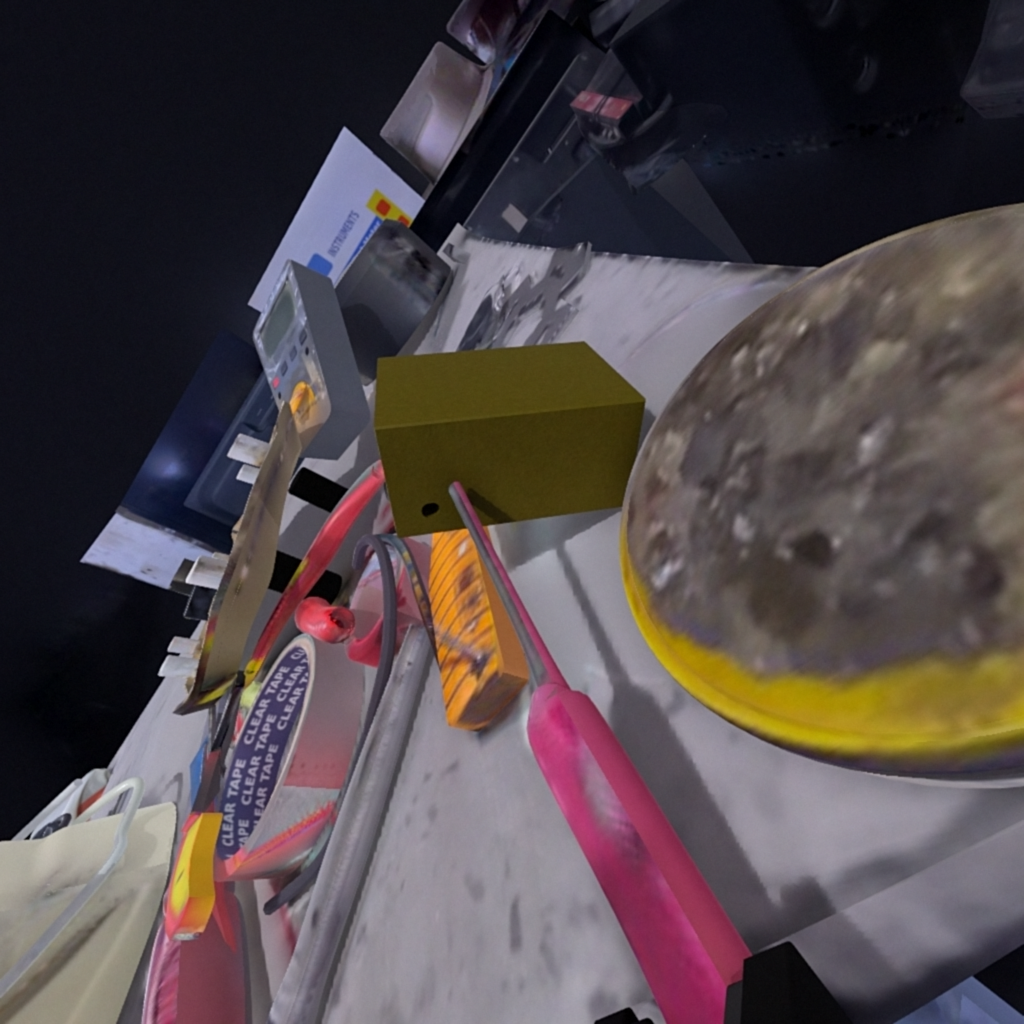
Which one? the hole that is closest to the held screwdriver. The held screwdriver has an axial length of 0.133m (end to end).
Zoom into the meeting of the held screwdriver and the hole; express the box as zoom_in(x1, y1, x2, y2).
zoom_in(380, 420, 540, 580)
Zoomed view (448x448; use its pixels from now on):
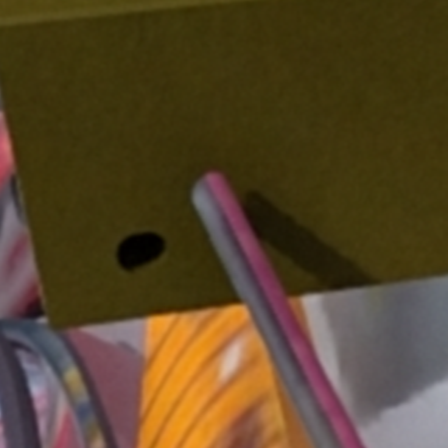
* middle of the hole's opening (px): [142, 252]
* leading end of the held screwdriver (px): [208, 188]
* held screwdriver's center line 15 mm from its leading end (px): [271, 303]
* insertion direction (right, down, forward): [-0.20, -0.59, 0.78]
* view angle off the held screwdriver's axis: 48.9 degrees
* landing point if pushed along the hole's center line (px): [206, 178]
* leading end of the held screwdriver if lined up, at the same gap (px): [143, 263]
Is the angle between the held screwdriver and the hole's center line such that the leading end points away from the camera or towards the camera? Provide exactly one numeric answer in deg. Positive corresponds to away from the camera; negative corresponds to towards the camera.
-12.8
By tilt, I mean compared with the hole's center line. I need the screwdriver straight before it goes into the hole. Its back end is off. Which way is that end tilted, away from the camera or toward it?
Away from the camera.
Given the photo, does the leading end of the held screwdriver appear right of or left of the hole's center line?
right
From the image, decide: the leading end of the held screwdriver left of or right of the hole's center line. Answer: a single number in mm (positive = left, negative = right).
-7
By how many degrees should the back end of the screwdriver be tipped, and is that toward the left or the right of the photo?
13.8°, toward the left.
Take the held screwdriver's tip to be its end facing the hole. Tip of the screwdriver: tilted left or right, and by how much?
Left by 13.8°
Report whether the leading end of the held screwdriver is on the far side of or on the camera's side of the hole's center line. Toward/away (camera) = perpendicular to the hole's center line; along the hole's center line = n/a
camera's side
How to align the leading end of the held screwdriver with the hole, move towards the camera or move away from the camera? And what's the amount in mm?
8 mm away
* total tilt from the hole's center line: 18.8 degrees
